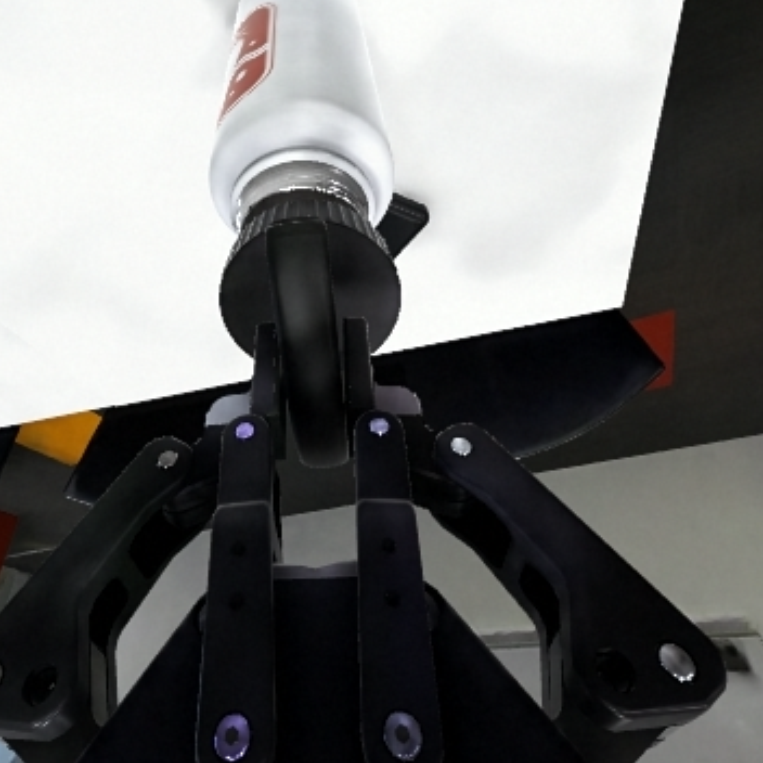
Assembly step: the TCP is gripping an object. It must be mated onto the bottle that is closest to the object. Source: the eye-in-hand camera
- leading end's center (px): (309, 276)
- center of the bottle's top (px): (302, 238)
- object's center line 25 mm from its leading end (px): (310, 309)
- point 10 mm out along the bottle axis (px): (302, 255)
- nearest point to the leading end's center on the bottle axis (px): (303, 274)
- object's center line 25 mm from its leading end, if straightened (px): (310, 325)
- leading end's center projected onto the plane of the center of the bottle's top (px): (308, 240)
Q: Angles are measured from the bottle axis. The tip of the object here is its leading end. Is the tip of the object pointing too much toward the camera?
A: No
